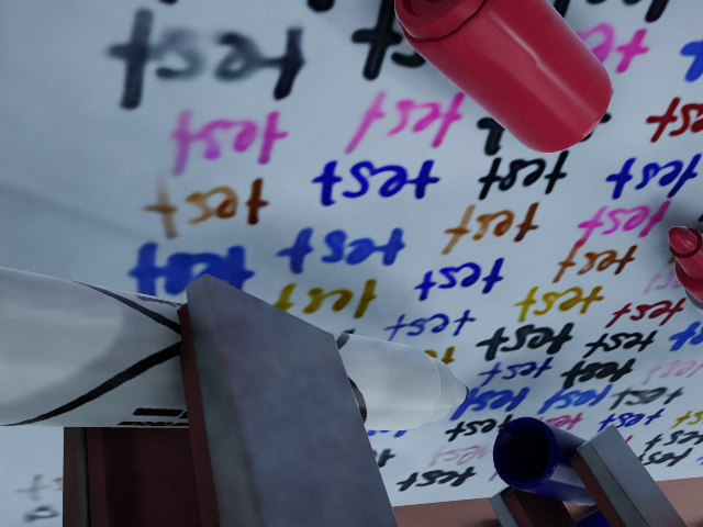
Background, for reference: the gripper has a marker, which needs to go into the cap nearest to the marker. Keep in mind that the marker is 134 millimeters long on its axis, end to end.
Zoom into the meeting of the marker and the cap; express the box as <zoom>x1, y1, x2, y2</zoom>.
<zoom>330, 267, 590, 527</zoom>
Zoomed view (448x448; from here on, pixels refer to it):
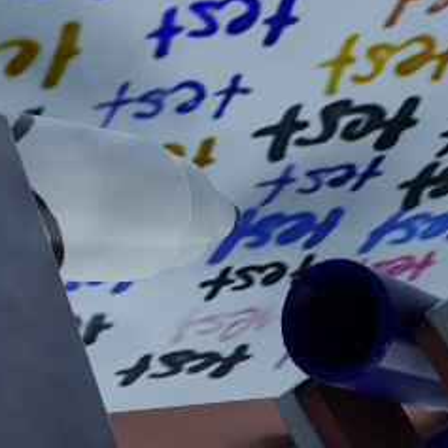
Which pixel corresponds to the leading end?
(236, 218)
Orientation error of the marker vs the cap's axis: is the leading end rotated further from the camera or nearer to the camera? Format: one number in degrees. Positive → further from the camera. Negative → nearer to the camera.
10
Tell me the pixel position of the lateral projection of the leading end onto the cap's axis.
(244, 288)
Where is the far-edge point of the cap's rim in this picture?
(290, 302)
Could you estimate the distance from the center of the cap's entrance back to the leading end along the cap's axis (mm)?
21.4 mm
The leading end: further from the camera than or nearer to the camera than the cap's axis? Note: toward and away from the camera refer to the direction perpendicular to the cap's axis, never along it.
Further
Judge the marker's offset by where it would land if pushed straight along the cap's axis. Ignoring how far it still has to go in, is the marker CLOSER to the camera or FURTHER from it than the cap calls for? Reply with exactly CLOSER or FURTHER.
FURTHER
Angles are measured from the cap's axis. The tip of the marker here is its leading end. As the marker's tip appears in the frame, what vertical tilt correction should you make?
Tip tilted down
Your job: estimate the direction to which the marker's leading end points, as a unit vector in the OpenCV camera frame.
[0.55, 0.17, 0.82]
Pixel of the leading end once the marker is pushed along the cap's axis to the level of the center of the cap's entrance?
(323, 254)
